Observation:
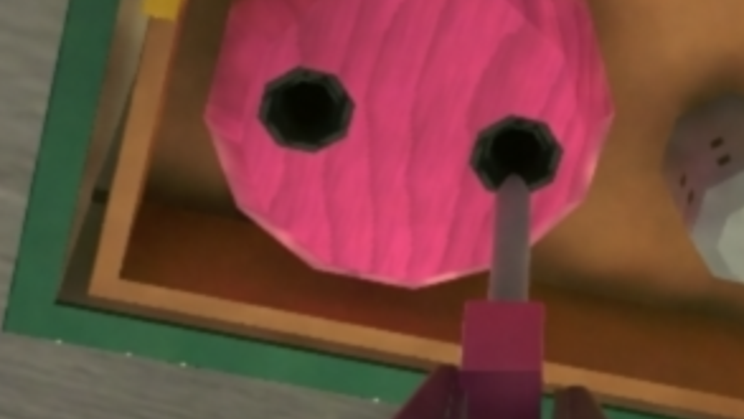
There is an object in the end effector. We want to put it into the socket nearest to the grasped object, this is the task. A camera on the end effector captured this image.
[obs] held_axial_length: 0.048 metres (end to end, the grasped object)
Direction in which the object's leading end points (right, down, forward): [-0.02, -0.44, 0.90]
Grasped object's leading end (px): (514, 179)
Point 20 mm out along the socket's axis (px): (529, 249)
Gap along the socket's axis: 0.9 mm
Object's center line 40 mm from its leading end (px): (502, 411)
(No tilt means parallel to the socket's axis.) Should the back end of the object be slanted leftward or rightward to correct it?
It should be slanted rightward.
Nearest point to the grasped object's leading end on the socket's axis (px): (516, 160)
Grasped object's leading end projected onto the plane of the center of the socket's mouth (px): (513, 175)
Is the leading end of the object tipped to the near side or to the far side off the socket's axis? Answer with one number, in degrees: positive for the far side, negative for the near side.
-2
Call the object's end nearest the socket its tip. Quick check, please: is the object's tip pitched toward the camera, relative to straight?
Yes
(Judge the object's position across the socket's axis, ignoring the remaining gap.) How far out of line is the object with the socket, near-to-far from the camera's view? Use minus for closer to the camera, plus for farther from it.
+2.3 mm
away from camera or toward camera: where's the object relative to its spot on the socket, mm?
away from camera, 2.3 mm
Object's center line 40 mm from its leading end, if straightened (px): (542, 391)
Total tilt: 6 deg
